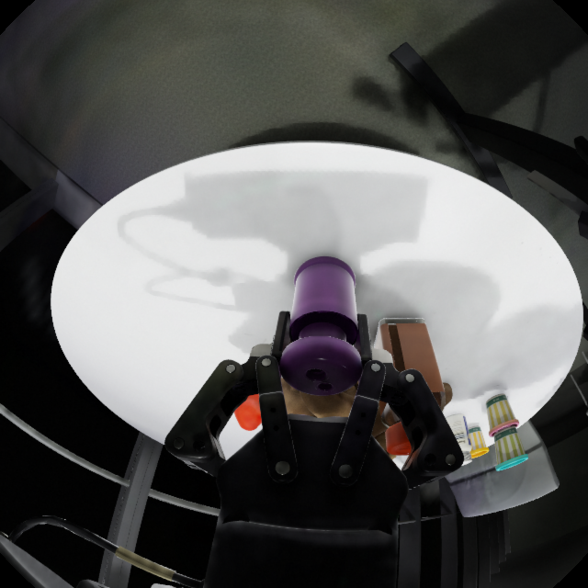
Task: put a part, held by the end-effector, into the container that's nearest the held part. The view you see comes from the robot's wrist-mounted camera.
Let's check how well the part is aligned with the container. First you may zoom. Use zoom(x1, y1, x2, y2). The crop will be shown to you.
zoom(260, 300, 380, 420)
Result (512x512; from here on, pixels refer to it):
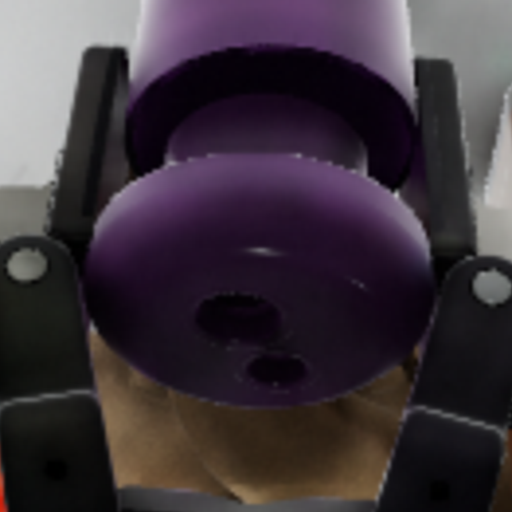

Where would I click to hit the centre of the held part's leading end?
(266, 164)

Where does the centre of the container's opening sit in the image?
(270, 150)

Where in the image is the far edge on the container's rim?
(268, 232)

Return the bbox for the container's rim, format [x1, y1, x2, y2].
[135, 52, 408, 231]

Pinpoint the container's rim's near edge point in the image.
(273, 52)

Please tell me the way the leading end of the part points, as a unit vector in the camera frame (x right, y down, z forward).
[0.12, -0.63, 0.77]

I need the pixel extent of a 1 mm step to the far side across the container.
4.5

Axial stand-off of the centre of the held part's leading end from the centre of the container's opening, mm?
1.1 mm

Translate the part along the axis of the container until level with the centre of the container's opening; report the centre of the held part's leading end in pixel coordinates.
(266, 158)

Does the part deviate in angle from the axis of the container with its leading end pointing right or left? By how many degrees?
right, 1°

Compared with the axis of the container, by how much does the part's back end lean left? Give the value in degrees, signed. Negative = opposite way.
1

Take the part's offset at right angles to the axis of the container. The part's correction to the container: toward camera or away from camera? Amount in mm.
Toward camera, 1.9 mm.
